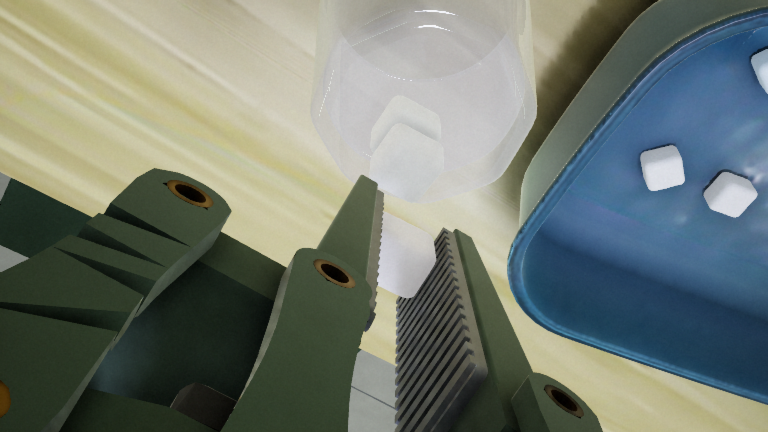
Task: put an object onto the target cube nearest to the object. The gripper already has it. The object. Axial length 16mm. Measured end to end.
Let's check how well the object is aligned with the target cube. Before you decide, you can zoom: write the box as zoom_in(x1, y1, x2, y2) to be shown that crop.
zoom_in(210, 110, 490, 390)
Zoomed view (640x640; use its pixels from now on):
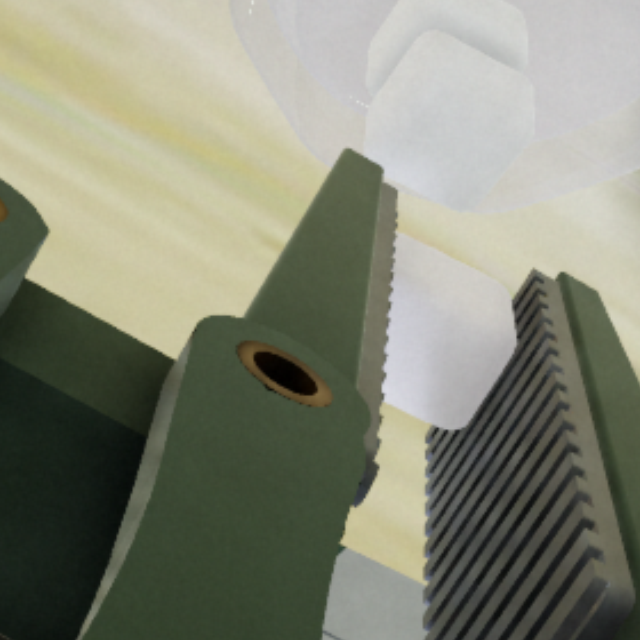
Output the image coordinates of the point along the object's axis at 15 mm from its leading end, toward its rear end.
(421, 353)
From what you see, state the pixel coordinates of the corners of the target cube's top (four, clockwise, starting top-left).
(427, 80), (537, 138), (466, 222), (360, 169)
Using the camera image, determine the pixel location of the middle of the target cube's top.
(447, 154)
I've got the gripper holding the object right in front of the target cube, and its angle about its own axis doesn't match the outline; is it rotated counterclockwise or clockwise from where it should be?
It's rotated 5° counterclockwise from where it should be.
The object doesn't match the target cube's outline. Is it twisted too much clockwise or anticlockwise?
anticlockwise
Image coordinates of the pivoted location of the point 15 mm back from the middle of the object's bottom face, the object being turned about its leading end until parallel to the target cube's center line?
(417, 405)
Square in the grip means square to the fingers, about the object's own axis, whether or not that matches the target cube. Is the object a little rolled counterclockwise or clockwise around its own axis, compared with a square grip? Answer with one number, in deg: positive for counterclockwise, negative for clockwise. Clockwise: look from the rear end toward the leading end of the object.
3
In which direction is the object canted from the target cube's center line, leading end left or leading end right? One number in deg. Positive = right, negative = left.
-1
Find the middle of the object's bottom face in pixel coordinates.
(423, 302)
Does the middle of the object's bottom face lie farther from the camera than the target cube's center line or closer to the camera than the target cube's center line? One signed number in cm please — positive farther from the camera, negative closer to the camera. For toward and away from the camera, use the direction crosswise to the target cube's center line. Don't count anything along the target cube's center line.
-0.02
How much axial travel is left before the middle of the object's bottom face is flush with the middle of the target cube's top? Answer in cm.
2.61 cm
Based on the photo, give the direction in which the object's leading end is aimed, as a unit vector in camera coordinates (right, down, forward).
[0.03, -0.29, 0.96]
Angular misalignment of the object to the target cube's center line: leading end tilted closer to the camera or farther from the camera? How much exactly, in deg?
farther, 23 degrees
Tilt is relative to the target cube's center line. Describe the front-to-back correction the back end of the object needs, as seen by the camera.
Leaning away from the camera
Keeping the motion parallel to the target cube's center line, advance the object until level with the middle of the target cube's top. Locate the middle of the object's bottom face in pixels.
(431, 151)
